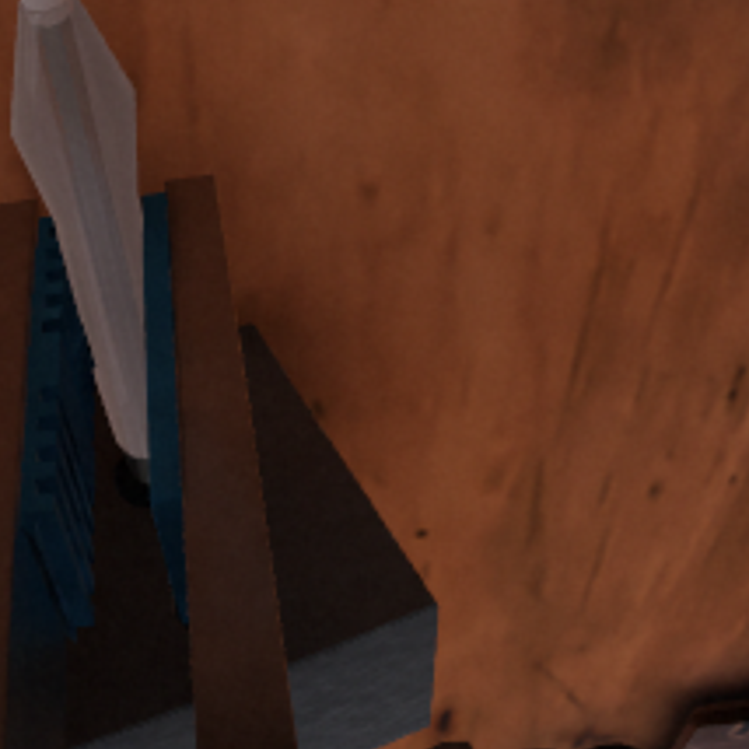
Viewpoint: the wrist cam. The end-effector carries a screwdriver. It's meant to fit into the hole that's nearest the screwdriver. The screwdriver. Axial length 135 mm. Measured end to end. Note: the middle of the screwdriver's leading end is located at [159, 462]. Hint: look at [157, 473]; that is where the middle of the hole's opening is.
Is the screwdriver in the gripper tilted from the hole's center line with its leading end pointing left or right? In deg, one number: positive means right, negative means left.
2

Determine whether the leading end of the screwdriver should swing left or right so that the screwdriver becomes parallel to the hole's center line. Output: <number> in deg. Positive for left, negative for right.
2

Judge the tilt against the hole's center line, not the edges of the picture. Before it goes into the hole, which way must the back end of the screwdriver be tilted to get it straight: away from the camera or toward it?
The back end must be tilted 6° away from the camera.

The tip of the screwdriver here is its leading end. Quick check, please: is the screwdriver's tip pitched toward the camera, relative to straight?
No

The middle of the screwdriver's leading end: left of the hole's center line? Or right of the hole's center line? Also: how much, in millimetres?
0.6 mm right

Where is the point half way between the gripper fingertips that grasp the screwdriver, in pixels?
[117, 265]

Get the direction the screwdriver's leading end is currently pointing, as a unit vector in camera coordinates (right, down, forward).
[0.12, 0.64, 0.76]

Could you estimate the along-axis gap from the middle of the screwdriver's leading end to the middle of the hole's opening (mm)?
2.8

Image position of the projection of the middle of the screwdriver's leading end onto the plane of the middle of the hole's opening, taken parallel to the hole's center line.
[162, 475]
